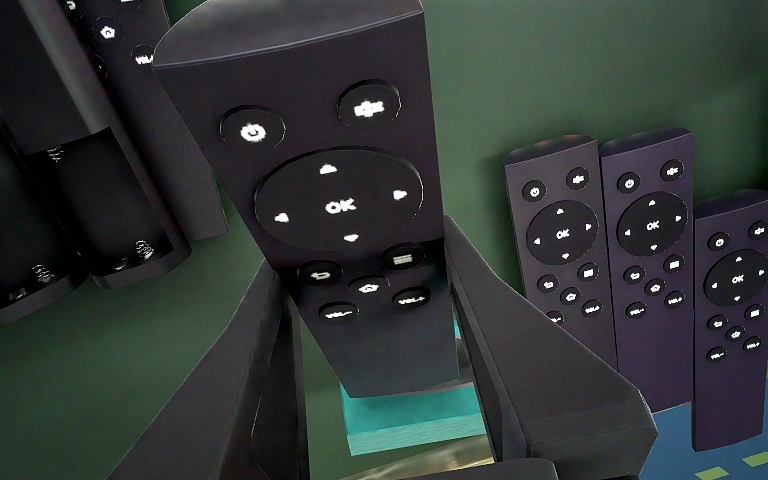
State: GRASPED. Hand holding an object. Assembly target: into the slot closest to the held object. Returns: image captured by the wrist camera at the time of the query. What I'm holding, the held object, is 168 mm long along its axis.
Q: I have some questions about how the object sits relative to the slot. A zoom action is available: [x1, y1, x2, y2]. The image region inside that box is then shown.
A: [190, 40, 630, 480]
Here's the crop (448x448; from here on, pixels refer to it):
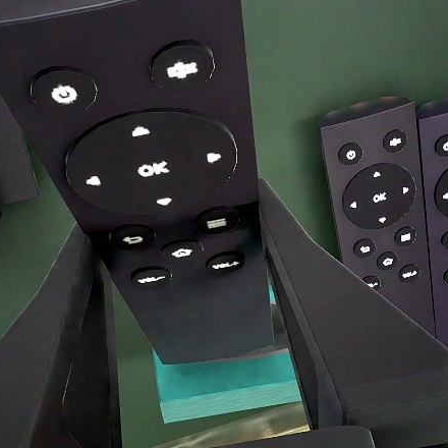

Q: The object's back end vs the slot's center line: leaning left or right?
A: Left

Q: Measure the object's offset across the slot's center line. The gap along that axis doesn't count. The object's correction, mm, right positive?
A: 12 mm

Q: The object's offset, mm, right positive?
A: -12 mm

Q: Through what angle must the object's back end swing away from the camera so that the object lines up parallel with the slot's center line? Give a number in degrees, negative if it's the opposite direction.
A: -1

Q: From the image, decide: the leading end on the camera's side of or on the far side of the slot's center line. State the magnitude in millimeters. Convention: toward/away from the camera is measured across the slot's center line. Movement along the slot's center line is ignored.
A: Camera's side, 9 mm

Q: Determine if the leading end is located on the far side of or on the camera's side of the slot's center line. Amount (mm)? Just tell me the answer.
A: Camera's side, 9 mm
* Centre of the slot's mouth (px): (248, 330)
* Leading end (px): (215, 338)
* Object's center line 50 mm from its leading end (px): (197, 284)
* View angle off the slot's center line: 18°
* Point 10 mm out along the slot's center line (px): (250, 322)
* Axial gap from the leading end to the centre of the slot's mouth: 12 mm
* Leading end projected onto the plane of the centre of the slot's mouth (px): (214, 347)
